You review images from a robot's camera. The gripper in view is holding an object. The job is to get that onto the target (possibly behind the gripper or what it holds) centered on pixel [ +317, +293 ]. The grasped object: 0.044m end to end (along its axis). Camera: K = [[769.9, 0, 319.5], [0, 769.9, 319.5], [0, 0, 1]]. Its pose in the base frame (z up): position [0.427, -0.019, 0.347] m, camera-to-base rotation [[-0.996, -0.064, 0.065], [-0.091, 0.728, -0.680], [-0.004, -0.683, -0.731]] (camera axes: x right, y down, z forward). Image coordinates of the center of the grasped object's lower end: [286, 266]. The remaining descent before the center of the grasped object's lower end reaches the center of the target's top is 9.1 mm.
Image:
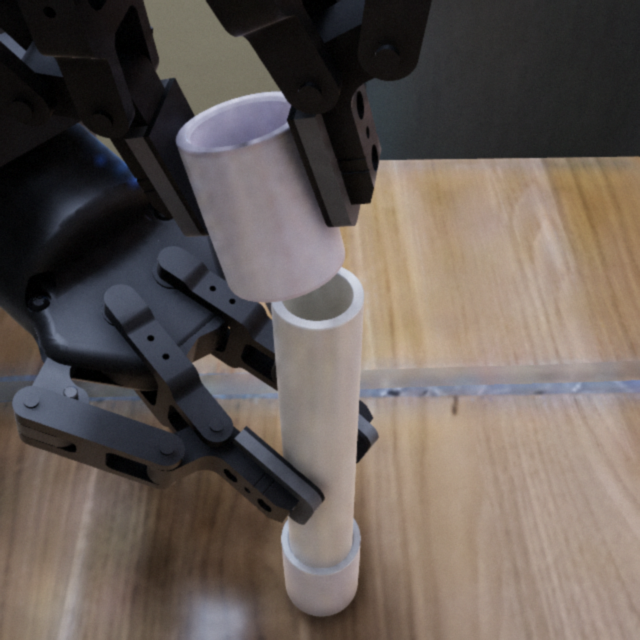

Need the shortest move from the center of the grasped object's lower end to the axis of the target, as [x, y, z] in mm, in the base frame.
[-8.8, 0.9, 0.0]
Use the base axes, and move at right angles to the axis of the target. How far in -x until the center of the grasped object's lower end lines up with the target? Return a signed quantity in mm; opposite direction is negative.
+9
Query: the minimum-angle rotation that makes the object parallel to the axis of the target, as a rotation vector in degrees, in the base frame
[-9, -14, 0]
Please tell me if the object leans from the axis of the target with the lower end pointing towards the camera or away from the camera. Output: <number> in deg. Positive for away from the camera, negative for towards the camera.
-10.6
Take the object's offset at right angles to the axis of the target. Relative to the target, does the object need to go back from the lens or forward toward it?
Forward toward the lens, 2 mm.
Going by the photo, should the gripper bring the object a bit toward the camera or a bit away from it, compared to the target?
A bit toward the camera, 2 mm.
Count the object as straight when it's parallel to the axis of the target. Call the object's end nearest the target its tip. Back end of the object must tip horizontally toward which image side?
Right
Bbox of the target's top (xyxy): [270, 261, 364, 328]
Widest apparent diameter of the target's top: 94 px
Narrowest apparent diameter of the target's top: 66 px
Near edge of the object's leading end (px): [283, 301]
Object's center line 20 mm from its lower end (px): [267, 204]
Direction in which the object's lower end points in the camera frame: [0.23, 0.78, 0.58]
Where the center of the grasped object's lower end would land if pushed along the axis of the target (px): [287, 289]
